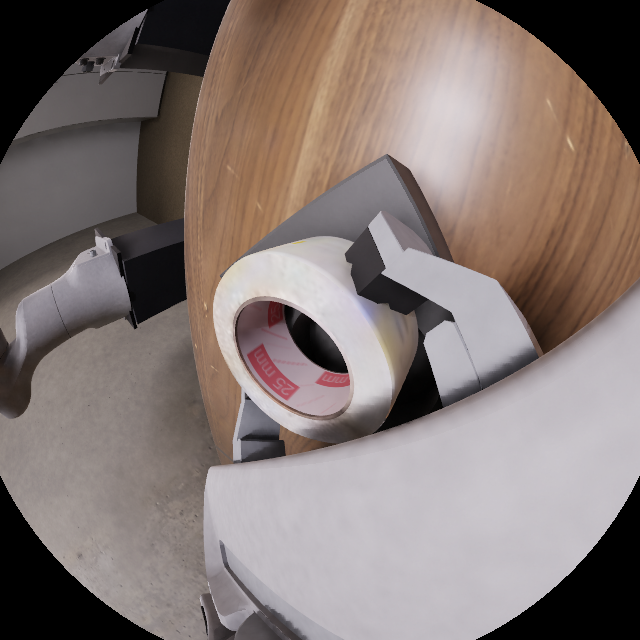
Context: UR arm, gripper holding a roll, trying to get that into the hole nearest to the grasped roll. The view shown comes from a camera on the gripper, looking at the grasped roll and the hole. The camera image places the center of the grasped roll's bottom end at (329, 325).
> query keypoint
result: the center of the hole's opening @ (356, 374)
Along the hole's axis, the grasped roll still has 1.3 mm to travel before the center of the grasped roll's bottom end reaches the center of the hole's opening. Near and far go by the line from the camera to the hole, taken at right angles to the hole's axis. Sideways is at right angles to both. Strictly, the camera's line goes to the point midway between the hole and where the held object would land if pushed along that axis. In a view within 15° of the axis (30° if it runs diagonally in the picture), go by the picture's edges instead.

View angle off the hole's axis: 45 deg
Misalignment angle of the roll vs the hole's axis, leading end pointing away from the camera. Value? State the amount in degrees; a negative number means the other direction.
0
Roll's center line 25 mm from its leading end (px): (290, 359)
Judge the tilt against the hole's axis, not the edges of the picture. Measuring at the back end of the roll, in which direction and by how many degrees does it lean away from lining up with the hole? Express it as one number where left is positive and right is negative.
+2°
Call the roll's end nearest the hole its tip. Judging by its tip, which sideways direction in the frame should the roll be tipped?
Left
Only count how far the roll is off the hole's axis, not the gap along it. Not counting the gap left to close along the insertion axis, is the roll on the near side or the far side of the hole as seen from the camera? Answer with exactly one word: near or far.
near
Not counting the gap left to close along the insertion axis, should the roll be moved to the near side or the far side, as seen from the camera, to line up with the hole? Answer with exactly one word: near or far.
far
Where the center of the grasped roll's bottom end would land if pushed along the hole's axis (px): (331, 323)
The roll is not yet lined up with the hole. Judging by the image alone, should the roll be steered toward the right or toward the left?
Toward the right
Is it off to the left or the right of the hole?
left
